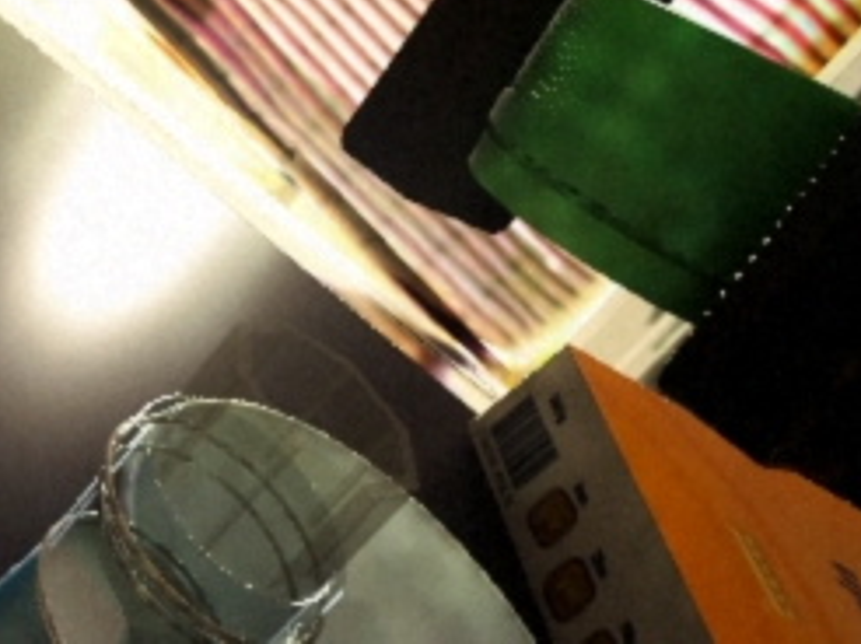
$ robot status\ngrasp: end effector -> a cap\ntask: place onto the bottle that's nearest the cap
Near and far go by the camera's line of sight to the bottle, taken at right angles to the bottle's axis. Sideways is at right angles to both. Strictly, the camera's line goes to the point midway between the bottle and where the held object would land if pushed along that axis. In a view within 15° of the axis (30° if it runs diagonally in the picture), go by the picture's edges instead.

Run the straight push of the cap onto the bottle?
No. Swing the cap's tail end 9° right and 4° to the near side, pivoting on its lower end. Move the cap 8 mm left and 2 mm to the far side. Then push it straight on.
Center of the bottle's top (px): (325, 402)
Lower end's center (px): (613, 247)
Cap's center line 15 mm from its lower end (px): (720, 87)
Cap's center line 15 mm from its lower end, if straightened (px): (749, 105)
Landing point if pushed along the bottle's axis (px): (389, 481)
